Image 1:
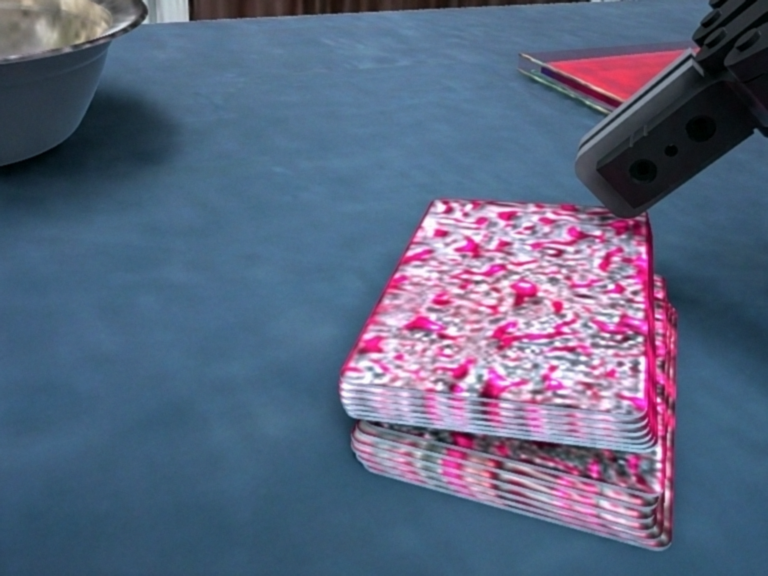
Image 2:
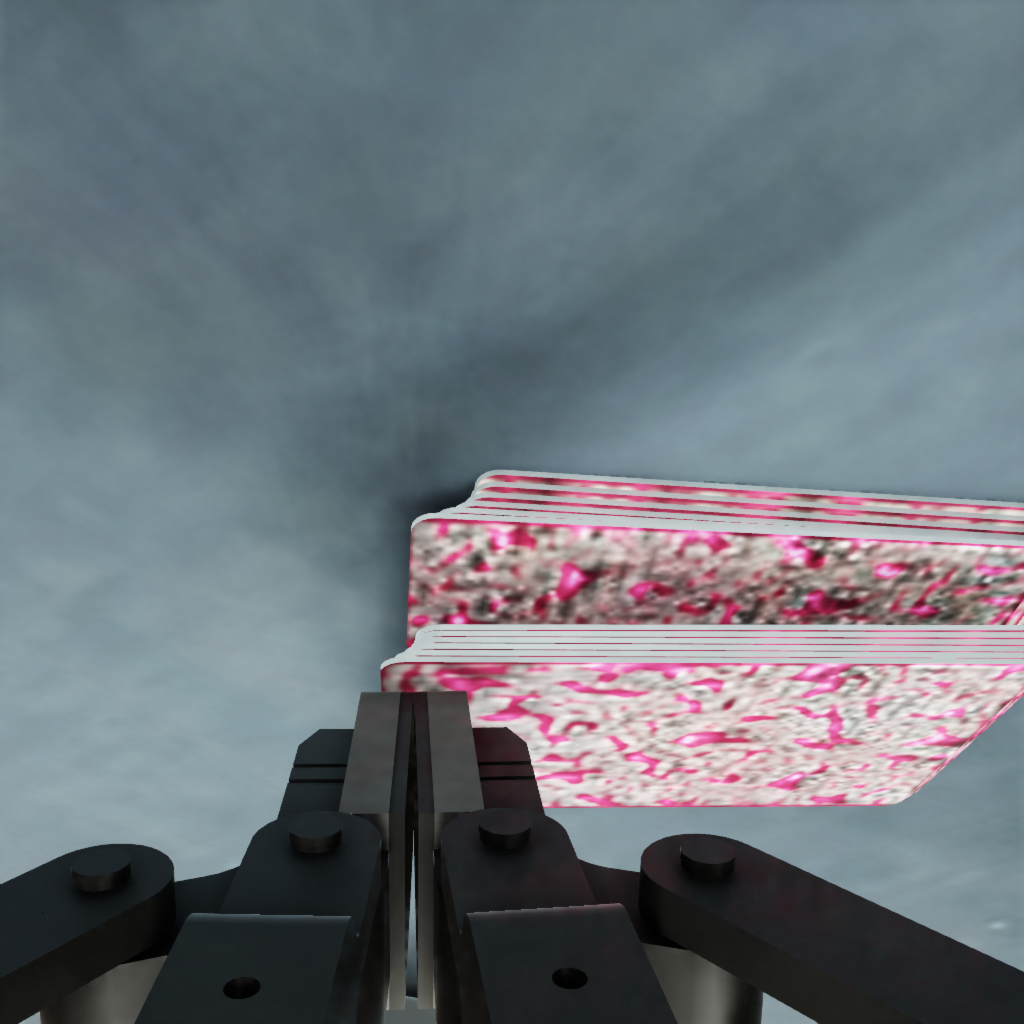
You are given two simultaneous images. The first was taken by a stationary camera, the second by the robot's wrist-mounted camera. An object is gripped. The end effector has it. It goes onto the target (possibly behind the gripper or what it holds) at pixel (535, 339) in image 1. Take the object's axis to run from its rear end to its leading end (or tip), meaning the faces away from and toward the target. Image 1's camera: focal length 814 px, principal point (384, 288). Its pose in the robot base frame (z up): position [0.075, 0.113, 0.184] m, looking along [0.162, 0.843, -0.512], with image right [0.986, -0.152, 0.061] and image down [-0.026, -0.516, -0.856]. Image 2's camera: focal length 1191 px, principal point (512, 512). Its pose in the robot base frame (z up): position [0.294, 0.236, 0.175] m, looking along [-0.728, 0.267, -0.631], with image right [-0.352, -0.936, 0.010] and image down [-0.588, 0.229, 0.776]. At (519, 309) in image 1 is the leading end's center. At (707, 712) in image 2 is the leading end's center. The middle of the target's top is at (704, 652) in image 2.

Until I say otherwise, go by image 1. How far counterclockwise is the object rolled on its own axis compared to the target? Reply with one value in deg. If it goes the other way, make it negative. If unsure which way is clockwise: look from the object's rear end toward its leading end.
2

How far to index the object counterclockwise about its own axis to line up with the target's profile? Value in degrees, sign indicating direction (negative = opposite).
-2

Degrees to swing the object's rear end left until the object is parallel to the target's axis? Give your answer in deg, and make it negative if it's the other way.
-7

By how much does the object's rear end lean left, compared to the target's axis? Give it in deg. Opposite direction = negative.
7
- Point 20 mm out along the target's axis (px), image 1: (549, 265)
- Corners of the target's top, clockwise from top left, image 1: (455, 234), (669, 275), (664, 509), (349, 428)
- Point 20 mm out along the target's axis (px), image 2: (720, 773)
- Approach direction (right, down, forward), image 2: [-0.01, -0.78, 0.63]
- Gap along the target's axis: 7.5 mm
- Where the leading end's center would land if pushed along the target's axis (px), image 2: (701, 669)
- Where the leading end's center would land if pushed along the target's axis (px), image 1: (514, 336)

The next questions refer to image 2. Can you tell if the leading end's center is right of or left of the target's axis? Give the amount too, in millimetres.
Left, 0.8 mm

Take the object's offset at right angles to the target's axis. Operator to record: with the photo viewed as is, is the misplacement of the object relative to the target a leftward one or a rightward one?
Leftward
